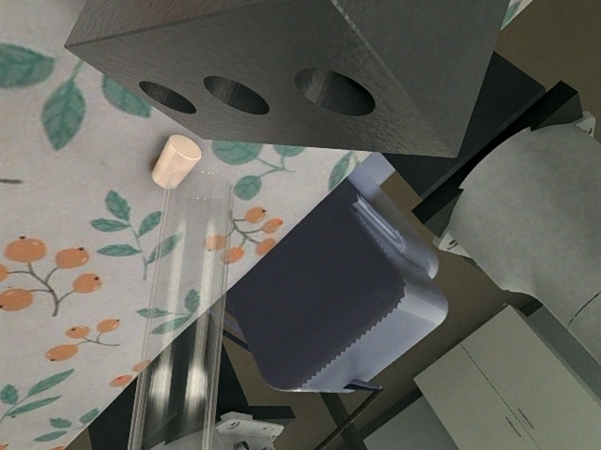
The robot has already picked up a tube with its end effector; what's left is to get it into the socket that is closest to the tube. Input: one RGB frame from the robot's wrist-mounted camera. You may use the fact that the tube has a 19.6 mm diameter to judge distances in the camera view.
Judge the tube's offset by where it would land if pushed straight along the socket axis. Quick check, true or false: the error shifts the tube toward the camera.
False

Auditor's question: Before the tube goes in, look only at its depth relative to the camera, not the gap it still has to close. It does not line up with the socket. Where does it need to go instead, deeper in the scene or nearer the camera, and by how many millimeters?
Nearer the camera, 3 mm

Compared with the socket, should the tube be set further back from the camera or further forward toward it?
Further forward

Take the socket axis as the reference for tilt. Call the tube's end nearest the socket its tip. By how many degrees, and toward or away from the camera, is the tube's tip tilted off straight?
16 degrees, away from the camera.

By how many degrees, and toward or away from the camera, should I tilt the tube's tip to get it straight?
16 degrees, toward the camera.

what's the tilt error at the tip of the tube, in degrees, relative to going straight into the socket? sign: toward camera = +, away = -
-16°

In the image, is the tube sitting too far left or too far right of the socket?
Right

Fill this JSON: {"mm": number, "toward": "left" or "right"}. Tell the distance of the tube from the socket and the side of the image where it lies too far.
{"mm": 1, "toward": "right"}

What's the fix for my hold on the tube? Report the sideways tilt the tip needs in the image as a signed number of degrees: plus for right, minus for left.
15°

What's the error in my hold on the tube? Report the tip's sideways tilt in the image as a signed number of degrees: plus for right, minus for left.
-15°

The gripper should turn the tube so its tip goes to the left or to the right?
So the tip goes to the right.
